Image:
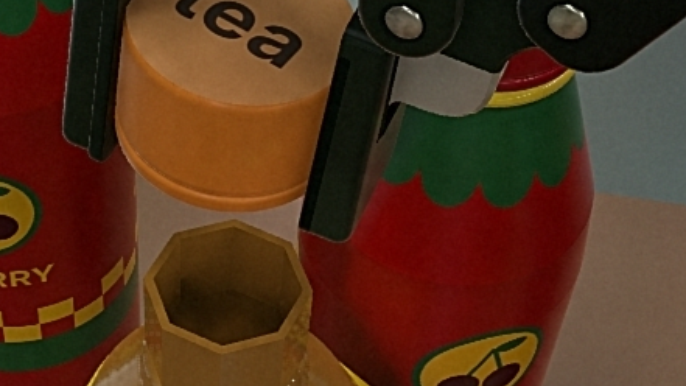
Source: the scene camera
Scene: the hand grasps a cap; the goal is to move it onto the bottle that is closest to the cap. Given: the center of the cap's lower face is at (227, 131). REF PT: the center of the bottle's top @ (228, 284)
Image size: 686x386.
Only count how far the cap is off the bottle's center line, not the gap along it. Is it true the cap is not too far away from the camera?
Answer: No
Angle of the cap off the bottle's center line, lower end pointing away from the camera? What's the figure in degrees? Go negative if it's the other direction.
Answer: -1.2
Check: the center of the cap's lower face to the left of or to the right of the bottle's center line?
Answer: left
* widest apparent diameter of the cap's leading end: 225 px
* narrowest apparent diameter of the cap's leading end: 163 px
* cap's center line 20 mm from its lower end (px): (242, 24)
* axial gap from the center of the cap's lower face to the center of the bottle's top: 30.5 mm
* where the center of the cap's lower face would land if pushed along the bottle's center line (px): (222, 265)
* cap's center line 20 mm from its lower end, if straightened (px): (231, 26)
